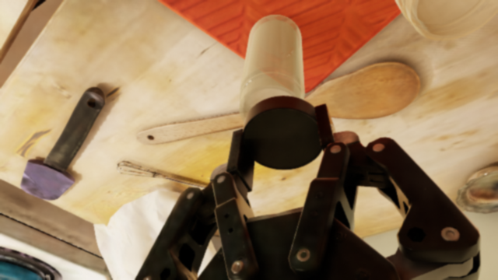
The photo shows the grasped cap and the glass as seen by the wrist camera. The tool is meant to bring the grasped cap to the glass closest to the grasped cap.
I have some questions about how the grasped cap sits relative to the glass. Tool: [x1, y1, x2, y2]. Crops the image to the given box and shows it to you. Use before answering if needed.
[210, 40, 380, 210]
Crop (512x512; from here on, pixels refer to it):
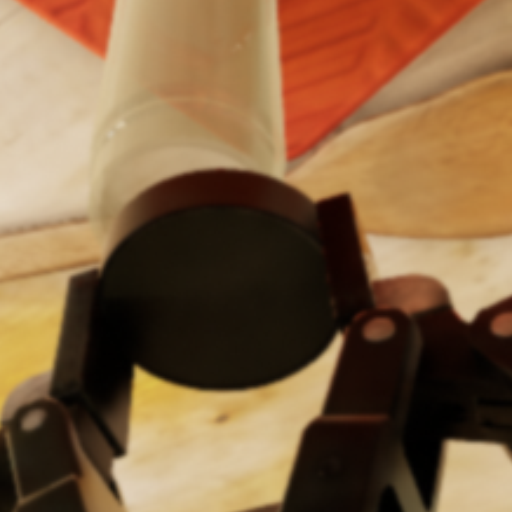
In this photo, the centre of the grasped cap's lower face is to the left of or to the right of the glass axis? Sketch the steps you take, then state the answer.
Leading end at [220, 268], glass at [183, 216]
Gap along the axis ≈ 21.4 mm
Pushed straight on, it lands at [221, 203]
Its miss has a component of 37.0 px to the right
Scale that way ≈ 4.39 px/mm
Offset = 37.0 / 4.39 = 8.4 mm
Answer: Right
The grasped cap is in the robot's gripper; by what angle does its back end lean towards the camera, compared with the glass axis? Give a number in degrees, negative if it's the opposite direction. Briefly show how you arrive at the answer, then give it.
If it were straight, the grasped cap would be seen about 44° from end-on
It's seen about 39° from end-on
Its back end leans 44 - 39 = 5° nearer to the camera, so its leading end points further from the camera
Answer: 5
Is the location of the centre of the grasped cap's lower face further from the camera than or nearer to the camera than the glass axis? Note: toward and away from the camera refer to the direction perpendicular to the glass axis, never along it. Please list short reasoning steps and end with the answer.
Leading end at [220, 268], glass at [183, 216]
Gap along the axis ≈ 21.4 mm
Pushed straight on, it lands at [221, 203]
Its miss has a component of 13.3 px nearer to the camera
Scale that way ≈ 3.35 px/mm
Offset = 13.3 / 3.35 = 4.0 mm
Answer: Nearer
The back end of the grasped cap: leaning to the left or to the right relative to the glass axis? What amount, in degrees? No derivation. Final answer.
0 degrees
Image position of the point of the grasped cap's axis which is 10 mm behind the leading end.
[219, 299]
